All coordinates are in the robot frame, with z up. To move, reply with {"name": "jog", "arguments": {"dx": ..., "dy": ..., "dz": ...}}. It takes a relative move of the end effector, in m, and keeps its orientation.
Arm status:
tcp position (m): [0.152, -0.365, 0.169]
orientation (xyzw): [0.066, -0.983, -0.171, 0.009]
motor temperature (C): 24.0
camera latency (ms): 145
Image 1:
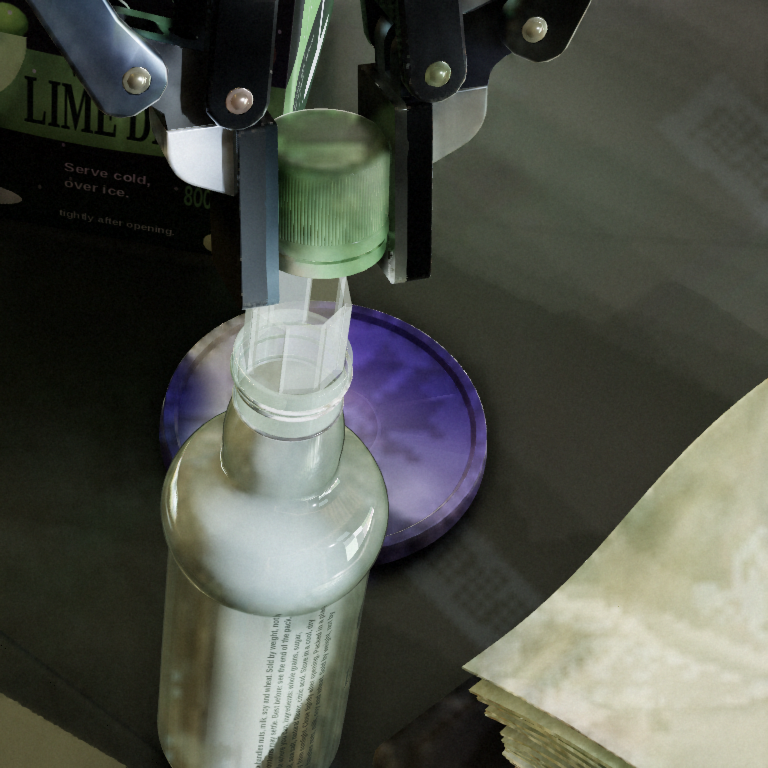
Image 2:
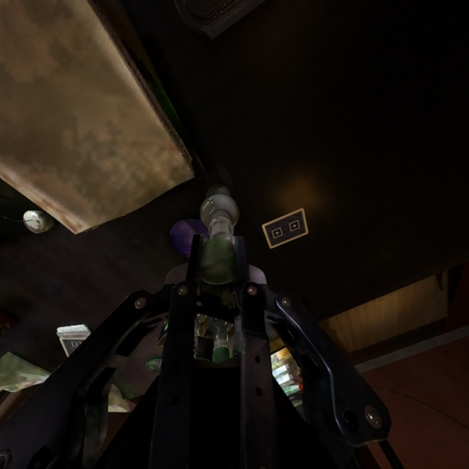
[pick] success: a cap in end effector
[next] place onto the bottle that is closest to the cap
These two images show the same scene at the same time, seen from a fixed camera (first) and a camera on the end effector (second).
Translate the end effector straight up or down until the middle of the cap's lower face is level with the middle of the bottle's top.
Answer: {"name": "jog", "arguments": {"dx": 0.000, "dy": 0.000, "dz": -0.013}}

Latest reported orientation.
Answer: [0.066, -0.983, -0.171, 0.009]
